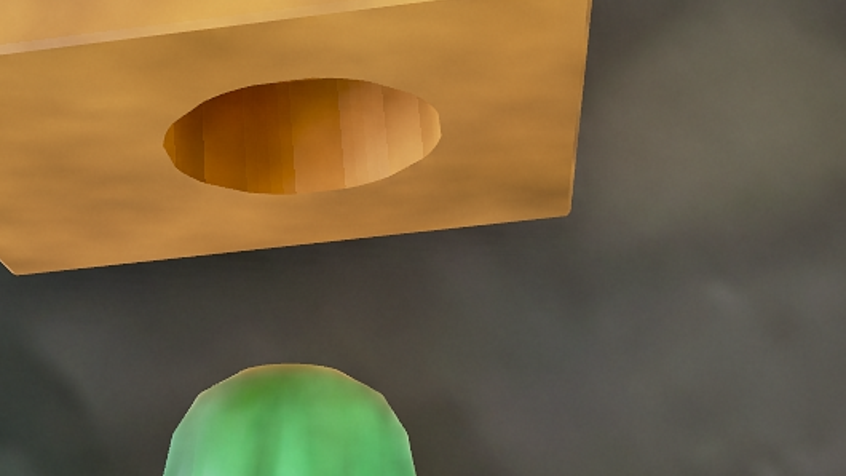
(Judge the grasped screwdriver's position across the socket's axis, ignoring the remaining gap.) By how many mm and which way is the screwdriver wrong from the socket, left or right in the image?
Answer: 2.3 mm left
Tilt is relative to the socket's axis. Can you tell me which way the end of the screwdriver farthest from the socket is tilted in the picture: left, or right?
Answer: Left
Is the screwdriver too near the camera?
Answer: Yes
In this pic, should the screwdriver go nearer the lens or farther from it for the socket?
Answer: Farther
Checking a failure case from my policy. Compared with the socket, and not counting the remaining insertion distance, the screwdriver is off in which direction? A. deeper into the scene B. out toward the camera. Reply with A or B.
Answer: B
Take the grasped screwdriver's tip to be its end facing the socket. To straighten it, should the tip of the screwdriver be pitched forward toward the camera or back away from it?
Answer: The tip should be pitched back away from the camera.
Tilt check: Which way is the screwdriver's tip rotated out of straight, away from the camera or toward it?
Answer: The tip is rotated 2° toward the camera.
